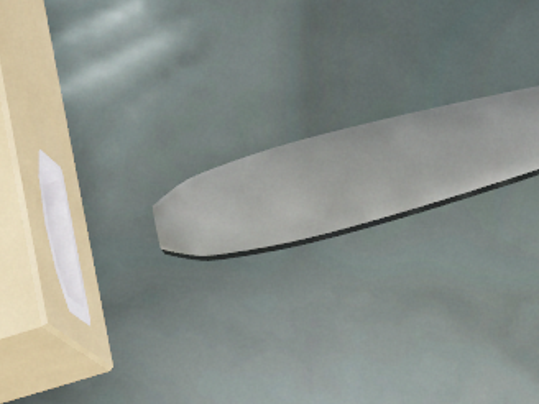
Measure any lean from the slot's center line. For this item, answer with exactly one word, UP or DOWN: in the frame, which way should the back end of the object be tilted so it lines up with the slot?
UP

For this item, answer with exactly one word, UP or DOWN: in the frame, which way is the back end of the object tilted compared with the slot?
DOWN

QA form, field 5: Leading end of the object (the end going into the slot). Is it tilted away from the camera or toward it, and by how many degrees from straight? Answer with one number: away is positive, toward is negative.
-4°

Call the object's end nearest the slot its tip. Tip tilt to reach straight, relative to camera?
4° away from the camera.

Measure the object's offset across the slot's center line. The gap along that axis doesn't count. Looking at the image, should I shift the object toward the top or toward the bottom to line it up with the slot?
Shift it toward the top of the image.

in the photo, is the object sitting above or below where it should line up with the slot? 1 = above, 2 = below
2

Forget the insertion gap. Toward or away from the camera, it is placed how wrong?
Too far away from the camera
